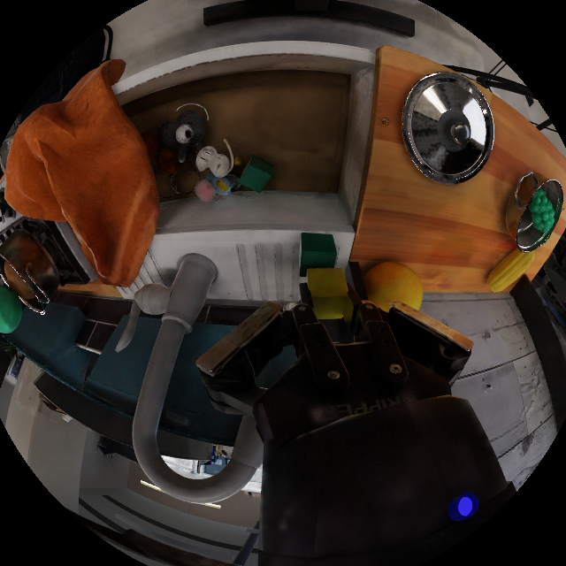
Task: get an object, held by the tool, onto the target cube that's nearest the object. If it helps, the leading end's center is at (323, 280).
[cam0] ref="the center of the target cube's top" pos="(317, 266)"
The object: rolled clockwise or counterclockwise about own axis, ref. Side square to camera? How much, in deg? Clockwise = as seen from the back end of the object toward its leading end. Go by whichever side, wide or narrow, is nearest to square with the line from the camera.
clockwise, 12°
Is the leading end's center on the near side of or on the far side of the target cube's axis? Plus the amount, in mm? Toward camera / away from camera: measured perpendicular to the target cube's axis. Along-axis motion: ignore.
far side, 6.3 mm
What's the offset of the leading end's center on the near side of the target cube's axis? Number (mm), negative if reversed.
-6.3
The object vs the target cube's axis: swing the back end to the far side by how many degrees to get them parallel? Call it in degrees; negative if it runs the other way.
0
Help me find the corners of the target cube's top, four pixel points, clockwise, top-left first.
(301, 252), (338, 254), (331, 279), (299, 277)
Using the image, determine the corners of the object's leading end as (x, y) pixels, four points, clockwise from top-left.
(306, 267), (343, 267), (337, 291), (305, 292)
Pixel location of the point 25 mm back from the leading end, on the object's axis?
(326, 304)
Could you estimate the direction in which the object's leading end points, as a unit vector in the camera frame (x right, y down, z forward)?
[0.01, -0.74, 0.67]
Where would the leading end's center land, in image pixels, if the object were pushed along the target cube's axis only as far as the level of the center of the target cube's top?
(322, 271)
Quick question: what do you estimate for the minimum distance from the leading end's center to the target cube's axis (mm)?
7.1 mm
